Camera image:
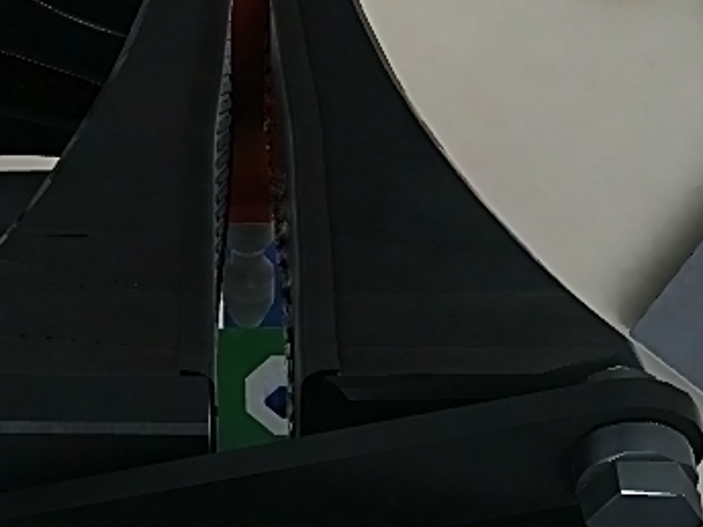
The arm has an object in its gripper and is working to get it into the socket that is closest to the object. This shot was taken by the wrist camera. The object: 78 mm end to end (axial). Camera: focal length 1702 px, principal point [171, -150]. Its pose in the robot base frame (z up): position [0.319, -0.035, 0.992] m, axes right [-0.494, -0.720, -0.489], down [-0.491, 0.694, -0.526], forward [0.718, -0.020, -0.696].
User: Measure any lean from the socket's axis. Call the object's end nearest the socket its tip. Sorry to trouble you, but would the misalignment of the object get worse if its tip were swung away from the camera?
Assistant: No
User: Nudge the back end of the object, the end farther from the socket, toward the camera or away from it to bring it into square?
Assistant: Toward the camera
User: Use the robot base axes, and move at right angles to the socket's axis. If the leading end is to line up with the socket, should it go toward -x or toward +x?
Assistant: -x
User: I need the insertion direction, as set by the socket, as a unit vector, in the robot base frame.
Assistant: [0.02, 0.53, -0.85]
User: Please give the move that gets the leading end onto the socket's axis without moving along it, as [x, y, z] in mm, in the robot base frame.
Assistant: [-3.8, -3.2, -2.1]
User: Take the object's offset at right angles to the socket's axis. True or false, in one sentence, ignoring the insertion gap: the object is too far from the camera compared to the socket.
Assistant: True, it is too far from the camera.
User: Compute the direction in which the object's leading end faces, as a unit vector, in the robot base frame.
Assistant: [-0.12, 0.59, -0.80]
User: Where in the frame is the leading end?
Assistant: [247, 320]
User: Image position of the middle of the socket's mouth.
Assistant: [292, 394]
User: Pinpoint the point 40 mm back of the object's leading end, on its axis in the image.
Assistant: [247, 29]
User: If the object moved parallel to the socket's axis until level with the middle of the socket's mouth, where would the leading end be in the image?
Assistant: [248, 385]
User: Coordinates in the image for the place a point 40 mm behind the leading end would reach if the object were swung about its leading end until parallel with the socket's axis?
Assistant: [247, 69]
